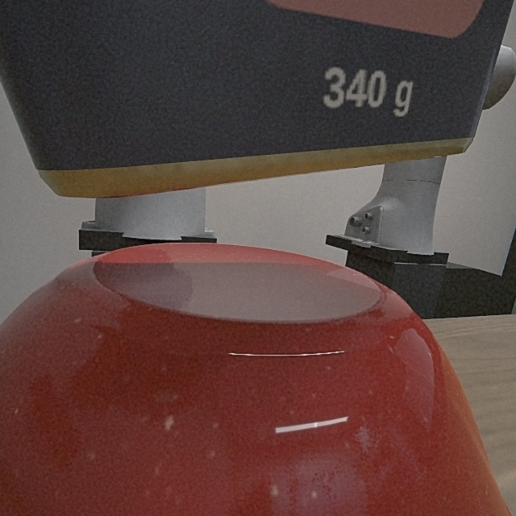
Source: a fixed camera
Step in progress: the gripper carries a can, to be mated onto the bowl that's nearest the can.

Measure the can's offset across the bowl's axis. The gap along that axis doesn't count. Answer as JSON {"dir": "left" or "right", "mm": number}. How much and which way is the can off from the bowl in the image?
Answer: {"dir": "right", "mm": 7.2}
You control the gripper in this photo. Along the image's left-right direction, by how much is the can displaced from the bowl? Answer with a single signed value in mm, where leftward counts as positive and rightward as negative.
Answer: -7.2 mm
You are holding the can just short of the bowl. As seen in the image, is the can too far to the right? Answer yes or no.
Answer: Yes
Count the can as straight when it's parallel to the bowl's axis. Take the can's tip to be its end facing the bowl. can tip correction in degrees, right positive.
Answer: -8.8
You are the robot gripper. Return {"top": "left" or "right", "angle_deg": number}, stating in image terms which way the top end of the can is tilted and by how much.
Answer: {"top": "left", "angle_deg": 8.8}
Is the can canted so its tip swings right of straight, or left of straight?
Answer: Right
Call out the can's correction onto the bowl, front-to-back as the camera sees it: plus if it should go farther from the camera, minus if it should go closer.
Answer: +13.9 mm
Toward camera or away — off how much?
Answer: 13.9 mm toward the camera.
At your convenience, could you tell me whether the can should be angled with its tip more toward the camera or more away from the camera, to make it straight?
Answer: Toward
